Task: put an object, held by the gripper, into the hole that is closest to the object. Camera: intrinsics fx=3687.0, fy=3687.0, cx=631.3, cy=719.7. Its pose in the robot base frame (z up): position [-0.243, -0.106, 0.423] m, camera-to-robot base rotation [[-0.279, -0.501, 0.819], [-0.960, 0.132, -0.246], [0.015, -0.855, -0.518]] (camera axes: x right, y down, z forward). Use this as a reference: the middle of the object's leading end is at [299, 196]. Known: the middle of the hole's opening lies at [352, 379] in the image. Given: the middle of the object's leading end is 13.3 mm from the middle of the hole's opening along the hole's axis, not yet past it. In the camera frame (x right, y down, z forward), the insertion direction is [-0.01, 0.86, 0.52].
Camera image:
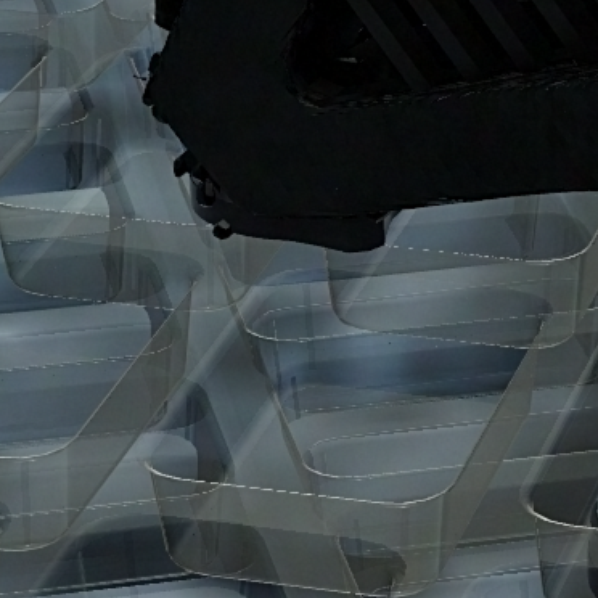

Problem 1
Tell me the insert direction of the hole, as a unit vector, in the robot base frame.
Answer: [0.00, 0.00, -1.00]
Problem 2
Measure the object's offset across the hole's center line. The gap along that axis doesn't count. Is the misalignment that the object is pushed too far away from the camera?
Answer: Yes
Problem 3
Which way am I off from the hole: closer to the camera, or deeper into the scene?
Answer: Deeper into the scene.
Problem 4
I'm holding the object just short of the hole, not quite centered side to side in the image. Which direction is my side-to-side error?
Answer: Leftward.
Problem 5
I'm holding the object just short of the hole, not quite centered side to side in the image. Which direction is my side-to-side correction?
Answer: Rightward.
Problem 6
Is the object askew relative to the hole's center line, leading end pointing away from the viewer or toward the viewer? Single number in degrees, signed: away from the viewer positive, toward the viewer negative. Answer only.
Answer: 0
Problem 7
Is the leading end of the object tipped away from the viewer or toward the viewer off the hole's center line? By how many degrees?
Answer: 0 deg
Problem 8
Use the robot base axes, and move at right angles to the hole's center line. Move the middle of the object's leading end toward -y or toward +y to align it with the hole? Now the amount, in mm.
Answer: -y, 2.1 mm
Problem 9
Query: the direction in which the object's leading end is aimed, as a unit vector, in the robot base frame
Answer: [-0.01, -0.01, -1.00]
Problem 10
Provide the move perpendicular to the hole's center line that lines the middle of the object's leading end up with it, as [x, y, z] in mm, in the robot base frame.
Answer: [-10.0, -2.1, 0.0]
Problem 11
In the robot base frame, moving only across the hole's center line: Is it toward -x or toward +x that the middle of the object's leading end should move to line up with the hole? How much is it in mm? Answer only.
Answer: -x, 10.0 mm
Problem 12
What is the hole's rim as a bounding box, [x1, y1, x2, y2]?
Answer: [127, 267, 556, 506]
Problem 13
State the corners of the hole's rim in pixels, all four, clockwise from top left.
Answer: [277, 267], [556, 297], [436, 506], [127, 469]
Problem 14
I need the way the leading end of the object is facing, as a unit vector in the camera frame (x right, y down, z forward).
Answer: [-0.01, 0.86, 0.51]
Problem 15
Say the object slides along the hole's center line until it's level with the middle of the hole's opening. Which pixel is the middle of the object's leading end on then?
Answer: [304, 334]
